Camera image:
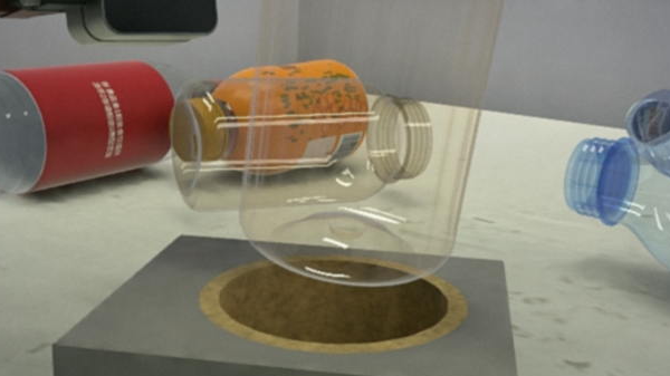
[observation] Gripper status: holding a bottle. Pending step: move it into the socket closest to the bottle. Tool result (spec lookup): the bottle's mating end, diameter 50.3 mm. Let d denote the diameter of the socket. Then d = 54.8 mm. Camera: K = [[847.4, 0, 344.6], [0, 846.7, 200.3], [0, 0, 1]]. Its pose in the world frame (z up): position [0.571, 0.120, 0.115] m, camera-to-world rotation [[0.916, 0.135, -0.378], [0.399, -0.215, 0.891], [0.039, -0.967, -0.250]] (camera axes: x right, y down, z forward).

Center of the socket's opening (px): [333, 296]
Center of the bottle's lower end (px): [343, 248]
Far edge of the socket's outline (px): [335, 260]
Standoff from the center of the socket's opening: 12.9 mm
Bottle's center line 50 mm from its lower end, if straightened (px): [352, 32]
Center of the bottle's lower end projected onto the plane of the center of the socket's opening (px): [341, 299]
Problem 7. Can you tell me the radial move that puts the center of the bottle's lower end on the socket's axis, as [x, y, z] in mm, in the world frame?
[-2.3, 0.6, 0.0]
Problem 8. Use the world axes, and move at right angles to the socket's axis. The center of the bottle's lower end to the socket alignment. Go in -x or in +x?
-x
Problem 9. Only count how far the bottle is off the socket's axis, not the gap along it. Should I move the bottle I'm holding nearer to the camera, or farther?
I should move it farther.
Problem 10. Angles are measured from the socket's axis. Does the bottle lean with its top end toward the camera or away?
toward
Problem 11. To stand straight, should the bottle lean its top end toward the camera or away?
away
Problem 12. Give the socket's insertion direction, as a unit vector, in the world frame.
[0.00, 0.00, -1.00]
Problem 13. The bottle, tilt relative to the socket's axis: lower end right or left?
Left
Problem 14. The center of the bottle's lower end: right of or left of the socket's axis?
Right
